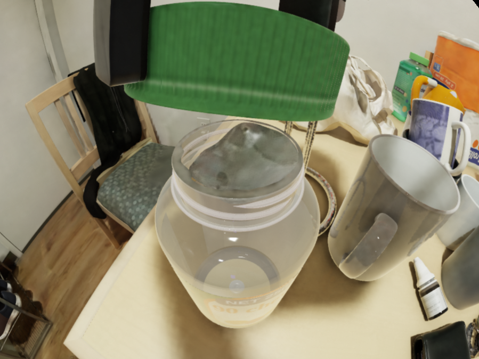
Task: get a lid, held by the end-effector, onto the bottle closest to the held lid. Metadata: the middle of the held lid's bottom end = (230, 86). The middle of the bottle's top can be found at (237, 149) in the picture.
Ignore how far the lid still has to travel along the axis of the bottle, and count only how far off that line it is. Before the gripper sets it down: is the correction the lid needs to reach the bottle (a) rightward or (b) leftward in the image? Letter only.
a
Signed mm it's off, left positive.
1.8 mm
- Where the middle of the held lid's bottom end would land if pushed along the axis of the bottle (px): (232, 155)
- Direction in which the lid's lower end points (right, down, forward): [-0.11, 0.76, 0.64]
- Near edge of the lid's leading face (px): (232, 116)
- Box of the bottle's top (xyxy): [171, 118, 304, 199]
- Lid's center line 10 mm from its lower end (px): (234, 52)
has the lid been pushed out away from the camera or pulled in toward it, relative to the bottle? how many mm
pulled in toward the camera, 3.8 mm
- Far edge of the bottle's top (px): (236, 118)
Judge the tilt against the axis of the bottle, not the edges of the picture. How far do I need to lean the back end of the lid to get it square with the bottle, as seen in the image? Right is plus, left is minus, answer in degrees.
-8°
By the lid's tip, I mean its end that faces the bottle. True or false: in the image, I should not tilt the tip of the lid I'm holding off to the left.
True
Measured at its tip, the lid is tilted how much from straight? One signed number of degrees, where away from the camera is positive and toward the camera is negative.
-9°
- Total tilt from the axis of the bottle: 12°
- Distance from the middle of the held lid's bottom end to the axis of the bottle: 4.2 mm
